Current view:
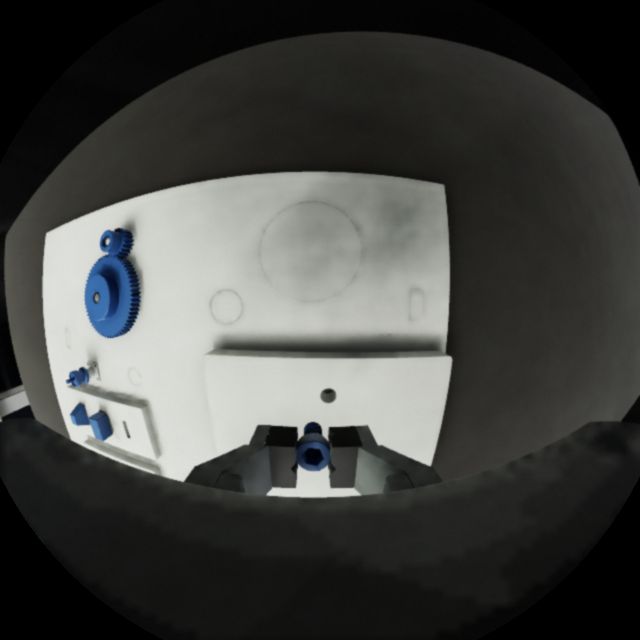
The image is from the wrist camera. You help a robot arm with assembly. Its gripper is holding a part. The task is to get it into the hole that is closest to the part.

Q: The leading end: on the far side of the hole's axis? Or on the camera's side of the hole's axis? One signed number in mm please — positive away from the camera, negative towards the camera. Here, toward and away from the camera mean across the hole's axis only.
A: 3.1

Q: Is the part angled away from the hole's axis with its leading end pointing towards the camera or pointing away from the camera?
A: away

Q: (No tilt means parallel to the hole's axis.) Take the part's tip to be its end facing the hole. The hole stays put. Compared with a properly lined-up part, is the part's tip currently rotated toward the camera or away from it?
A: The tip is rotated 12° away from the camera.

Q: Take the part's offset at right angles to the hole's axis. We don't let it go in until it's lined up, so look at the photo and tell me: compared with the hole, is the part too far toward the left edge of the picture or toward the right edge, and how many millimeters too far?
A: Toward the left edge, 8.1 mm

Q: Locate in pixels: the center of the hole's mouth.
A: (328, 395)

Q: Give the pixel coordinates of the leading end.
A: (312, 429)

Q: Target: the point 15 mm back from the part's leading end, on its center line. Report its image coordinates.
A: (312, 442)

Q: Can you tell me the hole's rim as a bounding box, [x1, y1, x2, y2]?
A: [320, 388, 336, 402]

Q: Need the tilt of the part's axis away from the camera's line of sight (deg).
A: 20

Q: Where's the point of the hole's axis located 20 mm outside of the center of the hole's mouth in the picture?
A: (329, 412)

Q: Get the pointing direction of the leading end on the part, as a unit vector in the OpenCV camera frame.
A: [-0.02, 0.09, 1.00]

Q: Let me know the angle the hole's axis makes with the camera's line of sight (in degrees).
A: 24

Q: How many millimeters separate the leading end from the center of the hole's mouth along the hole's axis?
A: 31.7 mm

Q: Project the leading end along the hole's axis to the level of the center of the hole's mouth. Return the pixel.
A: (314, 400)
